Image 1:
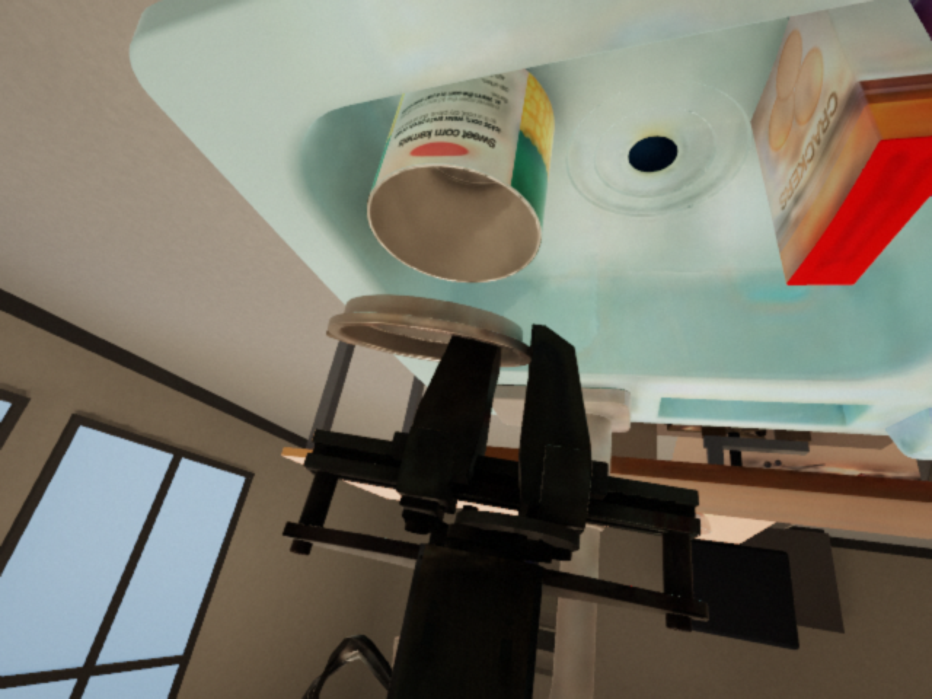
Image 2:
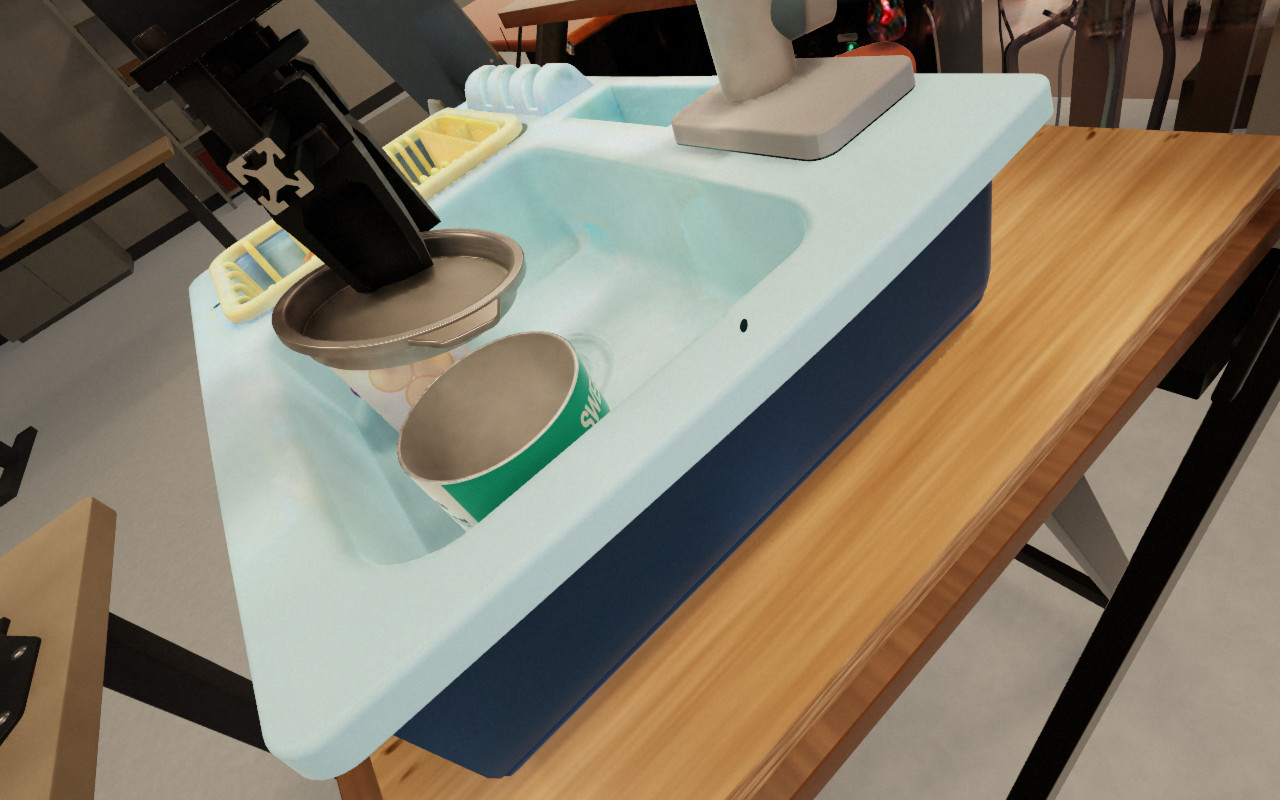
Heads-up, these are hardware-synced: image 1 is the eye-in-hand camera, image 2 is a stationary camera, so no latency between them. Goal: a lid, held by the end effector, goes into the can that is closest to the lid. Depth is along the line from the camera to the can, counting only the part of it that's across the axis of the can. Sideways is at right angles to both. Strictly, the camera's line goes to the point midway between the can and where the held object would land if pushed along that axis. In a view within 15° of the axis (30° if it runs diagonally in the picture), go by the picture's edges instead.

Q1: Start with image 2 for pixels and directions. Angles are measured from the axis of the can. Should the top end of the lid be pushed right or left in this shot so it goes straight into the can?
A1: Left.
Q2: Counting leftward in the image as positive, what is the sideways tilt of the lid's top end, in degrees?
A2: -15.7°
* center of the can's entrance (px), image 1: (453, 233)
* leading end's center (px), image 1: (435, 320)
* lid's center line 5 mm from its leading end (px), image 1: (432, 336)
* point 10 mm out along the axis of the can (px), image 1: (448, 256)
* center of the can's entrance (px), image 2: (485, 399)
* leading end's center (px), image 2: (413, 309)
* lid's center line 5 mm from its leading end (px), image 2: (406, 292)
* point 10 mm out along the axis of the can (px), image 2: (466, 376)
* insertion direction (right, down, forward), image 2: [0.37, 0.67, 0.64]
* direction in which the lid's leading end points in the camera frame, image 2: [0.12, 0.78, 0.61]
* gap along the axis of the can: 34.6 mm
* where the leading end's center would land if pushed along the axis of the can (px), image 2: (485, 399)
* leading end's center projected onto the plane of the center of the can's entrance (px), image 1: (454, 233)
